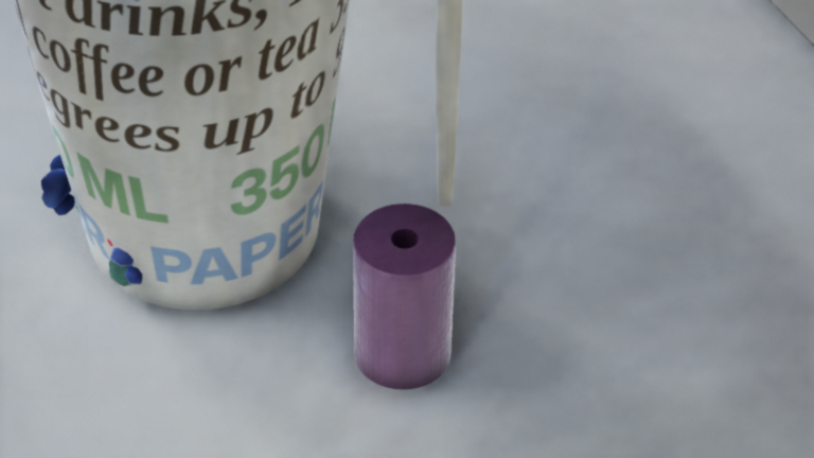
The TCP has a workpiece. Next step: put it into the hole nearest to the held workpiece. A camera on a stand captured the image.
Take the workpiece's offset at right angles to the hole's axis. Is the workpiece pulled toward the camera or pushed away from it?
pushed
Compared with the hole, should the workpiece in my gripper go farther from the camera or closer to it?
It should go closer to the camera.
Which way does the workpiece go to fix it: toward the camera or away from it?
Toward the camera, 5.2 mm.
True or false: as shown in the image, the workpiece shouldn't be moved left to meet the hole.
False
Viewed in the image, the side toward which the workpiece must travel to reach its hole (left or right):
Left
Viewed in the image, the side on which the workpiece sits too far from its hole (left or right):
Right
